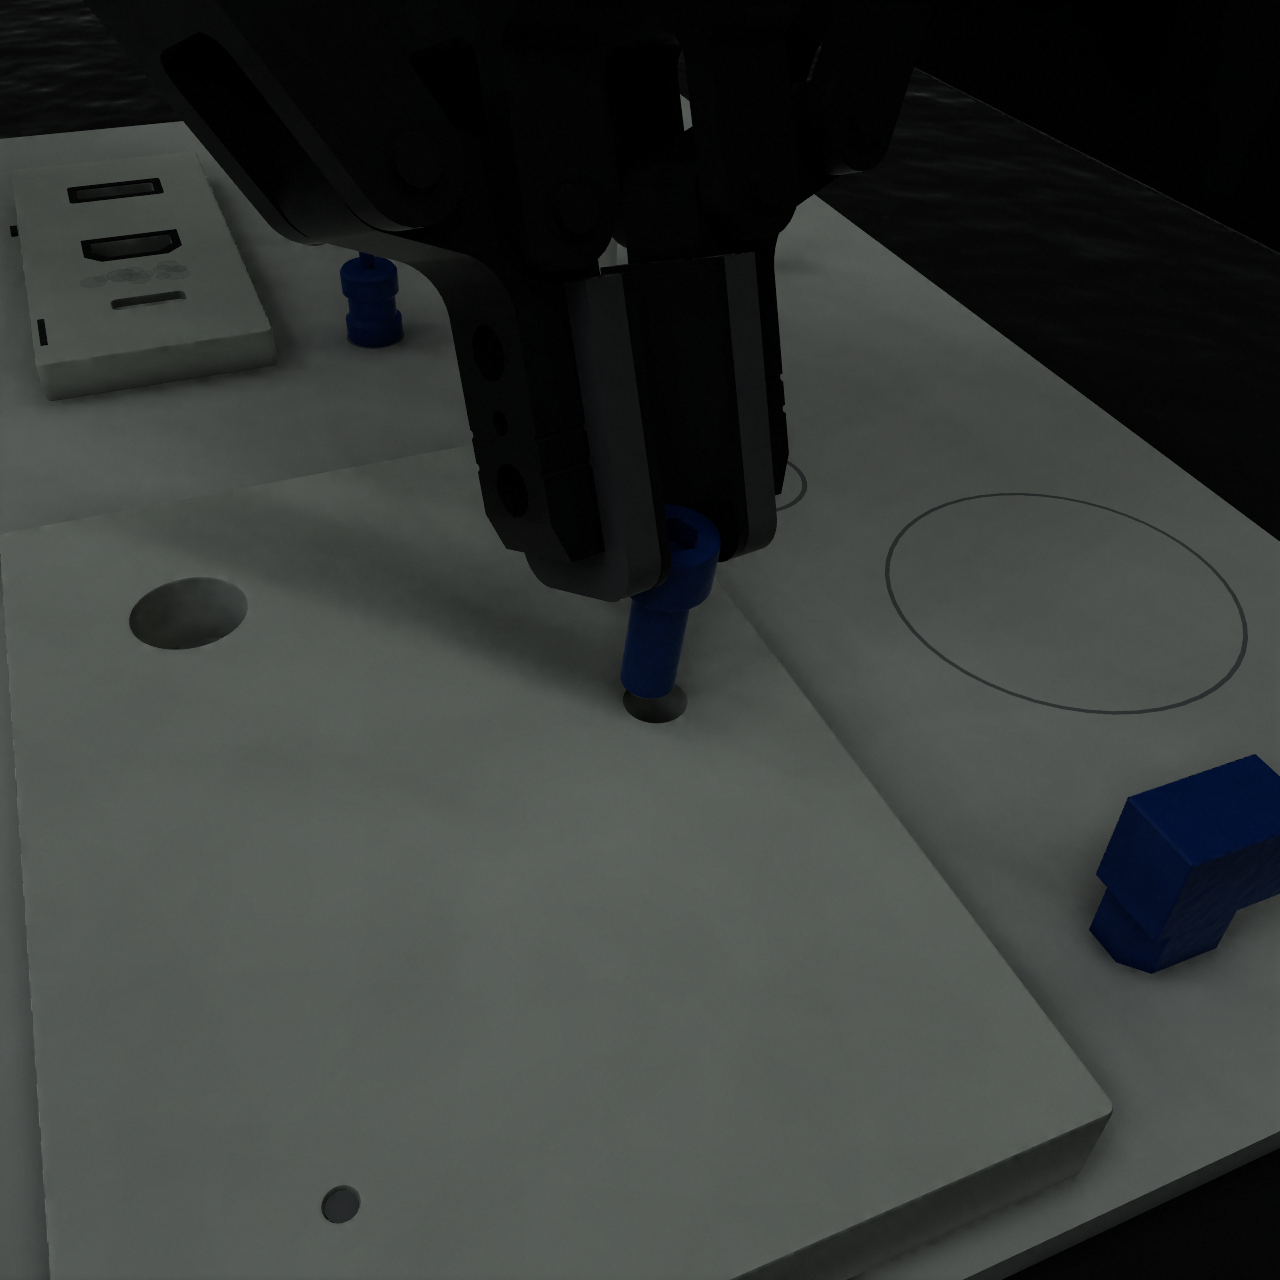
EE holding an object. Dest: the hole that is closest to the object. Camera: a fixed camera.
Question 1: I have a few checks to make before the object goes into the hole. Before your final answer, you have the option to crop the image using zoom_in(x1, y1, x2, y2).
zoom_in(550, 520, 830, 800)
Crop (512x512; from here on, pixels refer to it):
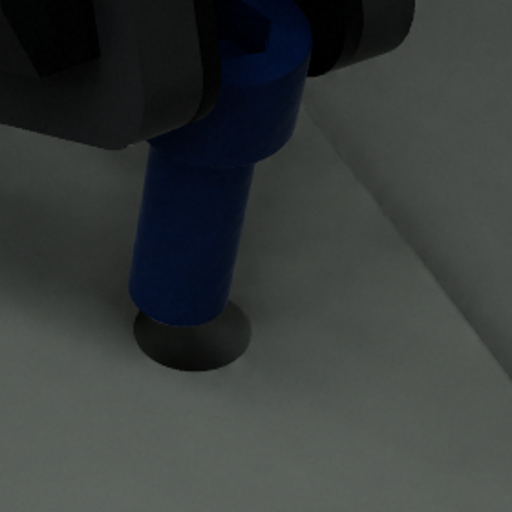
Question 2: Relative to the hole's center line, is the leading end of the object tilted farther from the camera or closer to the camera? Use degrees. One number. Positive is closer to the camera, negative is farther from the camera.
-3.6
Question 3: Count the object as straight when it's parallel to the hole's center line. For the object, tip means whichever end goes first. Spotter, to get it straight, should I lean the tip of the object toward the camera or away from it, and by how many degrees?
Toward the camera, 3.6°
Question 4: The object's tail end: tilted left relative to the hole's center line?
No
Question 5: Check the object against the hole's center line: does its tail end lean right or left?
Right
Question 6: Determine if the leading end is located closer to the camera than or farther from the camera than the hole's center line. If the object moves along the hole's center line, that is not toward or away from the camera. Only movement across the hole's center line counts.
Farther
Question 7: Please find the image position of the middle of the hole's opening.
[192, 328]
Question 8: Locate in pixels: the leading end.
[178, 293]
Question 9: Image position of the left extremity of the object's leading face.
[127, 287]
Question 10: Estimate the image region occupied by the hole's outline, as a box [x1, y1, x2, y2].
[135, 290, 249, 368]
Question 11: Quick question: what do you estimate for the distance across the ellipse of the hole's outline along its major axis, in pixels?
114
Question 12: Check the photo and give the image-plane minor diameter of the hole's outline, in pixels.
78
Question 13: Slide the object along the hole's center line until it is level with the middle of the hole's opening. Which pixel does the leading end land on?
[176, 320]
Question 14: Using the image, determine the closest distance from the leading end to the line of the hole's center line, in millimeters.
1.5
